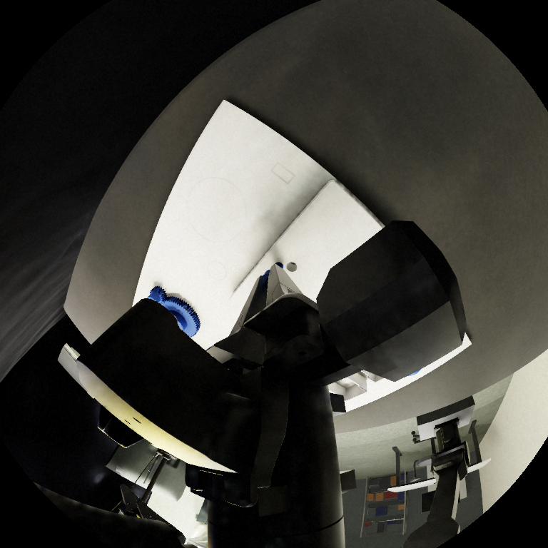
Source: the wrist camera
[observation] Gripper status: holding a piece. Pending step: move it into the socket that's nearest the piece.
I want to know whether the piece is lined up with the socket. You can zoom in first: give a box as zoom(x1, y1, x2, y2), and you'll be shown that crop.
zoom(230, 220, 330, 320)
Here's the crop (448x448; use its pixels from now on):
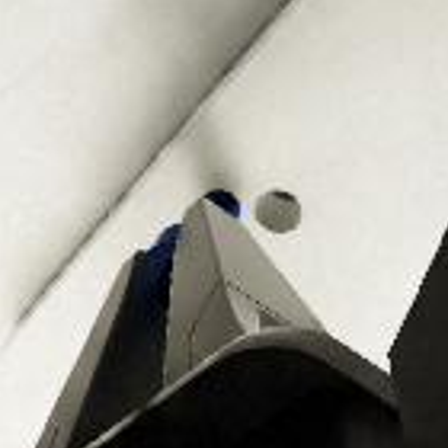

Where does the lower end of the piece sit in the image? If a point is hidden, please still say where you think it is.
(220,208)

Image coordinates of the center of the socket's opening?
(278,211)

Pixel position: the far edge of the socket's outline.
(270,231)

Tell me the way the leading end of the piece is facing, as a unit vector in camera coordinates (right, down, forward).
[0.27, -0.42, 0.87]

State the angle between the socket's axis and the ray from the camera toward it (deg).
28°

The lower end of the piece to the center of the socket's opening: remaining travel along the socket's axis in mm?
2.0 mm

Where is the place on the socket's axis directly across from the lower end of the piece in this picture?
(276,216)

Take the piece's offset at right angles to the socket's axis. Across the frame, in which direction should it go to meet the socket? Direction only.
right

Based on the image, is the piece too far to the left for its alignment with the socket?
Yes

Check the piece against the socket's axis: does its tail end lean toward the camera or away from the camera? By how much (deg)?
Hard to tell from this view: probably between 32° toward and 5° away. A closer look or another angle would help.

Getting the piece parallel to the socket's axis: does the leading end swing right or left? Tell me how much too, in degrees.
Unclear from this view: probably between 27° left and 10° right. A closer look or another angle would help.
